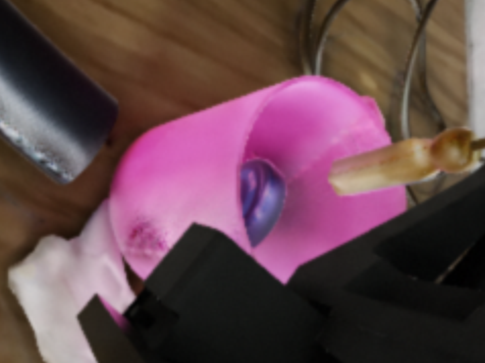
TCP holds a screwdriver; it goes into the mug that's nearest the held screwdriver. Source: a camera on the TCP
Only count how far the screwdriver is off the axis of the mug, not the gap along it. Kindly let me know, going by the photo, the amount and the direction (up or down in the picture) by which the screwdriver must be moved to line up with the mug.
Down, 5.7 mm

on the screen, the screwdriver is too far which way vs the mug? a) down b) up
b

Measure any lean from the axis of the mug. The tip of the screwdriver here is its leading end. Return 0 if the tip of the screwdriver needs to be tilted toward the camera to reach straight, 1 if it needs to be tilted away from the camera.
0

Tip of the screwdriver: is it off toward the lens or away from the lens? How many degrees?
Away from the lens, 9°

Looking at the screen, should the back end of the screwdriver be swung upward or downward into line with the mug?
downward

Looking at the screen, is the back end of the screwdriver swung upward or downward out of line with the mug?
upward
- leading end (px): (338, 178)
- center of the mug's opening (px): (334, 196)
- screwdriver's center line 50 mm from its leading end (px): (454, 150)
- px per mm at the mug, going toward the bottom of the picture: 3.0
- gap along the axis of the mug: 3.1 mm
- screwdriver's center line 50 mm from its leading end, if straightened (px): (471, 157)
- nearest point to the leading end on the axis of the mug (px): (341, 195)
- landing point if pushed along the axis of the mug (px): (331, 179)
